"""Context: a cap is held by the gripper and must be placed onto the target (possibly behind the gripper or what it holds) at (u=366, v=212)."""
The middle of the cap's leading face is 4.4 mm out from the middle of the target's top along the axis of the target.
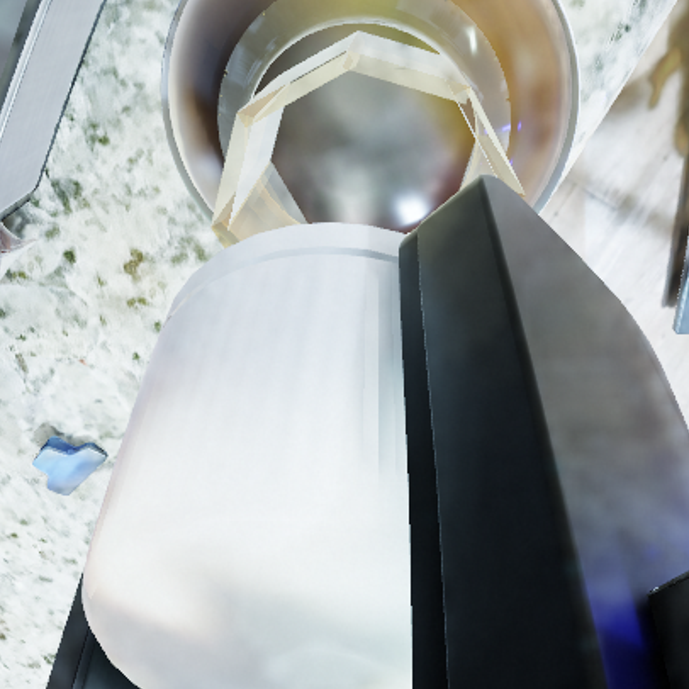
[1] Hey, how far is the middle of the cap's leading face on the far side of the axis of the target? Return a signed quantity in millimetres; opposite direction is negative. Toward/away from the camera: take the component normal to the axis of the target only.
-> 14
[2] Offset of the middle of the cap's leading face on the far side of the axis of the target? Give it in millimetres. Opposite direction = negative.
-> 14
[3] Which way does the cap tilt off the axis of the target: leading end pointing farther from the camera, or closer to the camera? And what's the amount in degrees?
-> closer, 9°
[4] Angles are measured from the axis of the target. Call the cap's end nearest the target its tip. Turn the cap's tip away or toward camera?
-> away
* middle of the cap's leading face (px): (342, 389)
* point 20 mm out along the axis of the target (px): (356, 328)
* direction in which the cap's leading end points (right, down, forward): [0.02, -0.49, 0.87]
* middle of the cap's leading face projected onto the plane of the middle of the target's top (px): (345, 362)
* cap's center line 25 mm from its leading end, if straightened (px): (318, 632)
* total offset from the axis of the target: 14 mm
